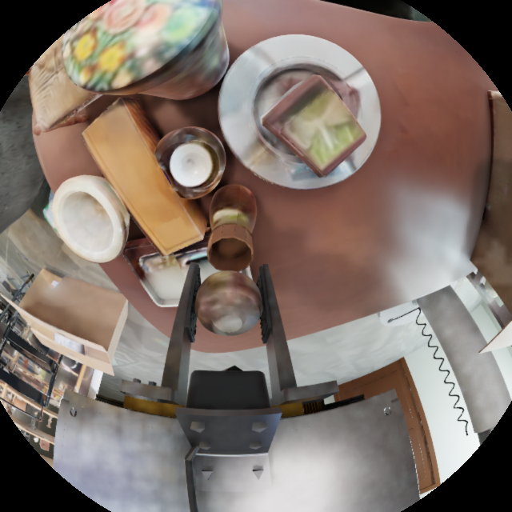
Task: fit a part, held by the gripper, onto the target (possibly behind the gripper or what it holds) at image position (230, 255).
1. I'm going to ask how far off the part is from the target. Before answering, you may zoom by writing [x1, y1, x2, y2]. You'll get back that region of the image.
[160, 220, 310, 370]
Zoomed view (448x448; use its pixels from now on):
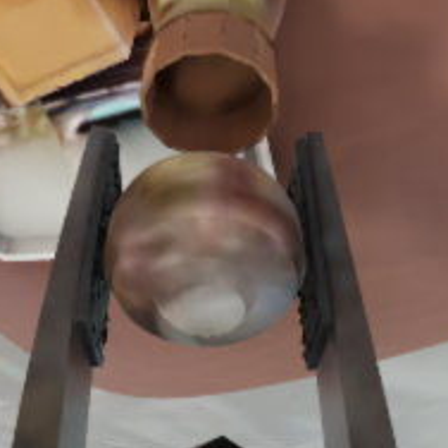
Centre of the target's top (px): [209, 107]
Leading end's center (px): [204, 226]
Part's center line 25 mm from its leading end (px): [204, 306]
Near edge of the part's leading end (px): [208, 149]
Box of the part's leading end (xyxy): [115, 150, 294, 290]
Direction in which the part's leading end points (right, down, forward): [-0.10, -0.46, 0.88]
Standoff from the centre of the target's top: 33.5 mm
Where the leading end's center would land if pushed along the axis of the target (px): [209, 130]
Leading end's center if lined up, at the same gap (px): [204, 203]
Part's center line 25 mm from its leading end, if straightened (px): [201, 321]
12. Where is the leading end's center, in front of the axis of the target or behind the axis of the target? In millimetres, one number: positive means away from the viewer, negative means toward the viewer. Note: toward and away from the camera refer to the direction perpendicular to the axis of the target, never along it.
7.8
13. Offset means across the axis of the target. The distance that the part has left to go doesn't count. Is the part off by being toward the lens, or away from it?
Away from the lens, 7.8 mm.
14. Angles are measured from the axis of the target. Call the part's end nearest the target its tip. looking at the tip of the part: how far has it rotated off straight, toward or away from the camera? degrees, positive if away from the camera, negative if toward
+11°
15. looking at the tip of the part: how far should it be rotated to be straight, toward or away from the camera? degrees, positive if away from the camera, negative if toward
-11°
